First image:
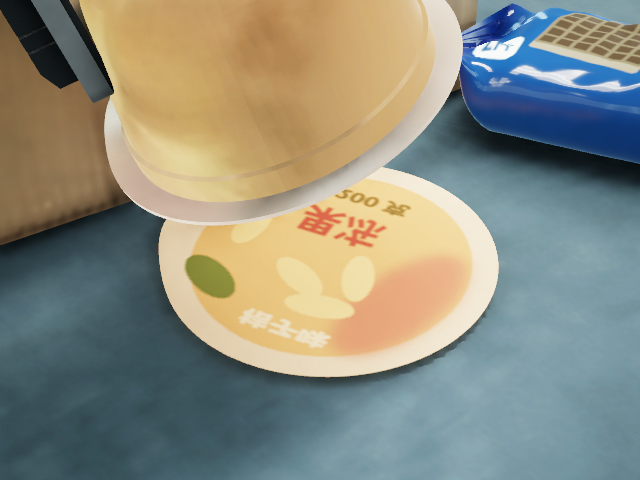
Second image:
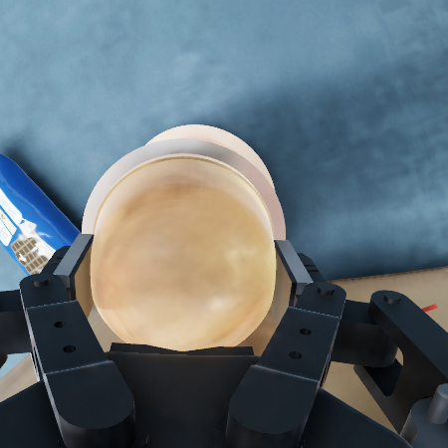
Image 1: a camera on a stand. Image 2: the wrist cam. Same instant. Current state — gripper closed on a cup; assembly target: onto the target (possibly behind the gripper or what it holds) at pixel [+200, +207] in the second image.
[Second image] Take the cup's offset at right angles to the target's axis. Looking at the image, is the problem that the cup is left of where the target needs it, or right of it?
It's right of it.

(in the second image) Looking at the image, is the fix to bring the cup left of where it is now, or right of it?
The fix is to bring it left.

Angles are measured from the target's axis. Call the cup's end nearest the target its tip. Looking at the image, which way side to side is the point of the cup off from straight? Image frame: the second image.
Left

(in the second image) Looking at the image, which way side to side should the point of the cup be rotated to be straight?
Right
